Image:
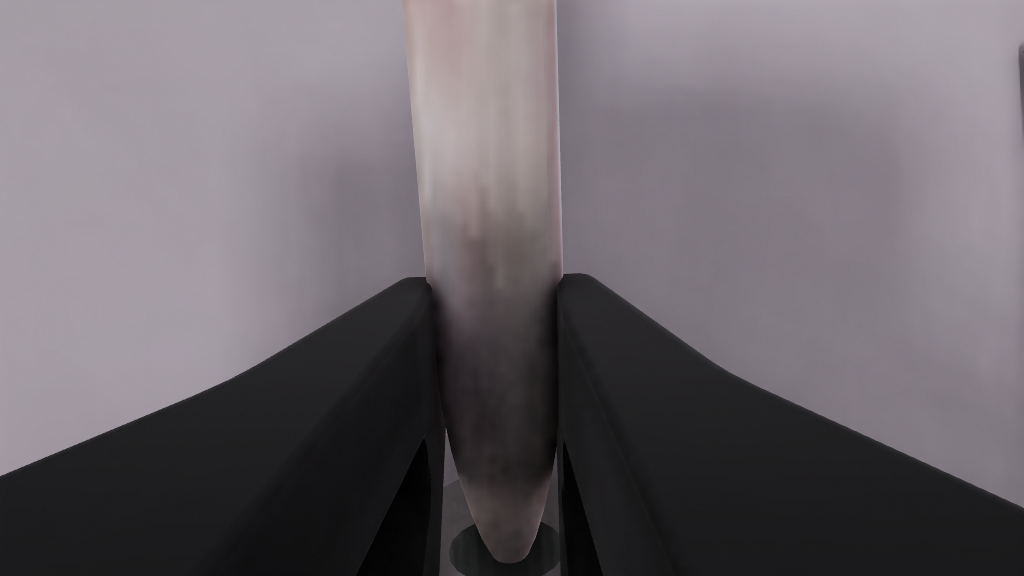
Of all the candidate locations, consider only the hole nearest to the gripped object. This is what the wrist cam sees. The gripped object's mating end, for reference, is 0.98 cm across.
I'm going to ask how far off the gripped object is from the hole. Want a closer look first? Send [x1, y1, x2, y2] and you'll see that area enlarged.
[340, 106, 810, 576]
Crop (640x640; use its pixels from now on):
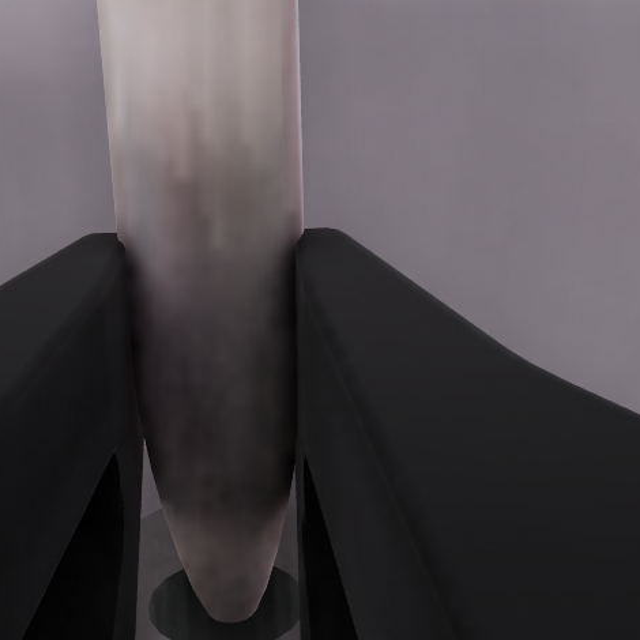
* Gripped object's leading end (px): (231, 606)
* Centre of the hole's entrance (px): (226, 602)
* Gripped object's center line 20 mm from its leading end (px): (216, 342)
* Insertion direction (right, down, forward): [0.05, 0.94, 0.34]
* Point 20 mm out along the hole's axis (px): (210, 334)
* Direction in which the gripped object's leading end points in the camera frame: [0.04, 0.91, 0.41]
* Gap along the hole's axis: 1 mm
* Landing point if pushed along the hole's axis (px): (232, 617)
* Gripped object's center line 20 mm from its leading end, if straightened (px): (215, 332)

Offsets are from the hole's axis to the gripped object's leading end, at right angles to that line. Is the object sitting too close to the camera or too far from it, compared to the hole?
Too close

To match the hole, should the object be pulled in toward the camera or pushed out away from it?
Pushed out

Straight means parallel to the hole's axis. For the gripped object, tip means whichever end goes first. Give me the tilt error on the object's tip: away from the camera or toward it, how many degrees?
Away from the camera, 4°

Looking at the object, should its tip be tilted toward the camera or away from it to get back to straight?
toward

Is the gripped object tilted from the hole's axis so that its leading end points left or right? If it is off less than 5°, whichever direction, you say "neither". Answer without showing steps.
neither
